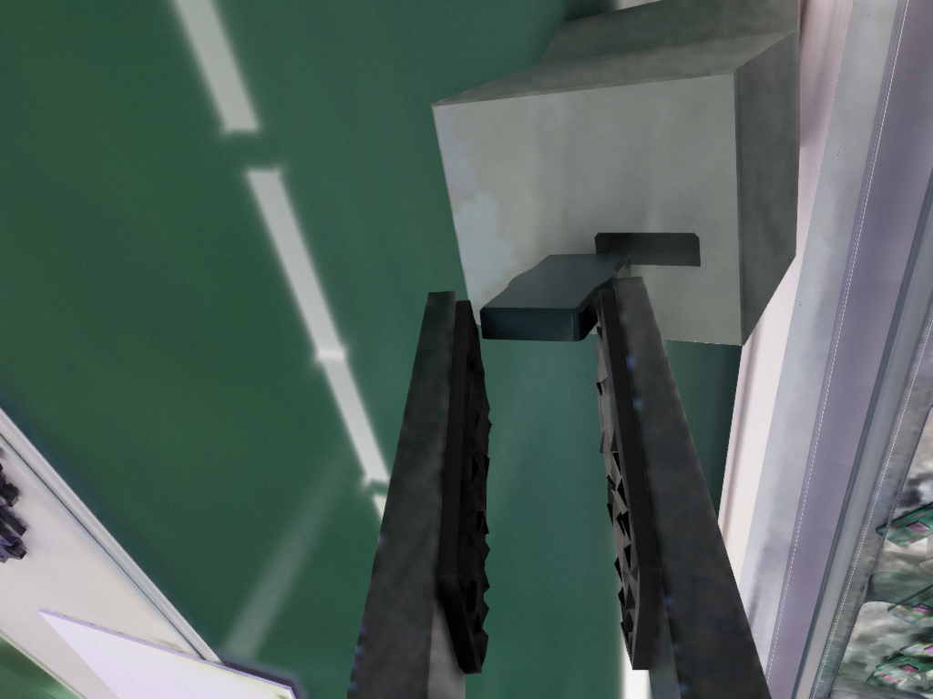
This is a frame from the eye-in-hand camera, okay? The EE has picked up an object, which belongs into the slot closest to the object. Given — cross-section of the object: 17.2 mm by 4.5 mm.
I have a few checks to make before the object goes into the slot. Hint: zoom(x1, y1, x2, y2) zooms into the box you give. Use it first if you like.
zoom(400, 0, 790, 390)
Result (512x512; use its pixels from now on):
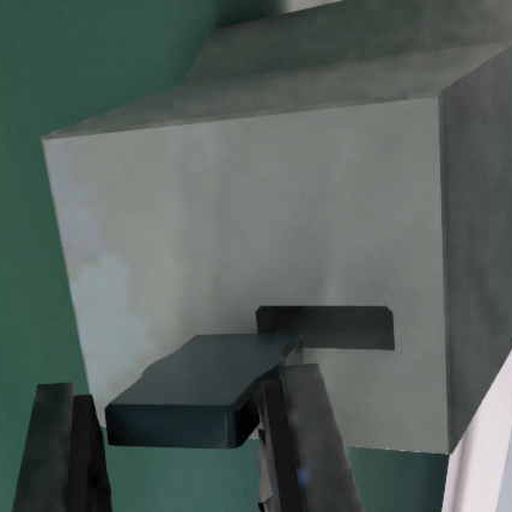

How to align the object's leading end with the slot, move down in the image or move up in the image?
up

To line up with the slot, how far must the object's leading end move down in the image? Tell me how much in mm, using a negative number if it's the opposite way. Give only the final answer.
-3.7

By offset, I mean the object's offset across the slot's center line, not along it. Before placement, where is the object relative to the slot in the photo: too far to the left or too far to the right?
It's too far to the left.

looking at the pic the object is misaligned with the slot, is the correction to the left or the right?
to the right

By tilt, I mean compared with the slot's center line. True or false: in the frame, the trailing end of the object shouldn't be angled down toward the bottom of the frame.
False

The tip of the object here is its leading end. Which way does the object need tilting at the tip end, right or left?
Right

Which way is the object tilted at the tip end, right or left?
Left
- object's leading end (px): (248, 349)
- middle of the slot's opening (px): (322, 327)
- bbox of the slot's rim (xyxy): [254, 305, 394, 350]
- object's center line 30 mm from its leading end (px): (176, 418)
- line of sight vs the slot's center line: 28°
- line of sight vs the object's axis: 21°
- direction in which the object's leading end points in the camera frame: [0.40, -0.34, 0.85]
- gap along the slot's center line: 3.8 mm
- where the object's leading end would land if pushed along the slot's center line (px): (259, 339)
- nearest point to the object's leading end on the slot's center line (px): (312, 337)
